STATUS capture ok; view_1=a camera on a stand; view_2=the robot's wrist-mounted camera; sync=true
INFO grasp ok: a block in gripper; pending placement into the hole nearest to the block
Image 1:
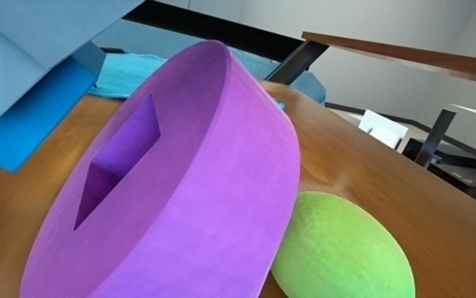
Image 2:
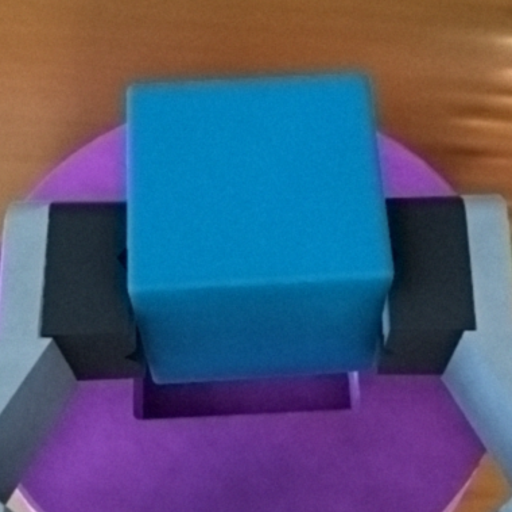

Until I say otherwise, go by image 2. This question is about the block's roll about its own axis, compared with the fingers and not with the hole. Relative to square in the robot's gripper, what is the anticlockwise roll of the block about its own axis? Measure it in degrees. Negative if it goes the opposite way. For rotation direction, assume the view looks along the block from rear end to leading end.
3
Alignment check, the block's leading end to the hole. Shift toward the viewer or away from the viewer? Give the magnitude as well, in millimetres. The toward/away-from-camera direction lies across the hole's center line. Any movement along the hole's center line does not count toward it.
3 mm away
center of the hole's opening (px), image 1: (118, 151)
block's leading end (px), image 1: (68, 105)
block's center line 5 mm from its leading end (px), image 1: (47, 91)
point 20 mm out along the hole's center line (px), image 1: (40, 106)
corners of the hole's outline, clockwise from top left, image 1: (151, 92), (161, 136), (72, 232), (90, 161)
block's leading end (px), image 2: (258, 285)
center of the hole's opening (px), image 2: (243, 315)
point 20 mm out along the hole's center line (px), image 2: (240, 251)
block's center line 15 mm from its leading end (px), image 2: (256, 232)
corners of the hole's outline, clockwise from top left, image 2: (135, 230), (343, 221), (360, 408), (132, 420)
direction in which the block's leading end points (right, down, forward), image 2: [-0.02, 0.46, 0.89]
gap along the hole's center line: 16 mm
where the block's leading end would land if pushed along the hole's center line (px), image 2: (259, 333)
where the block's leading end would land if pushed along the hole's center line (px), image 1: (125, 140)
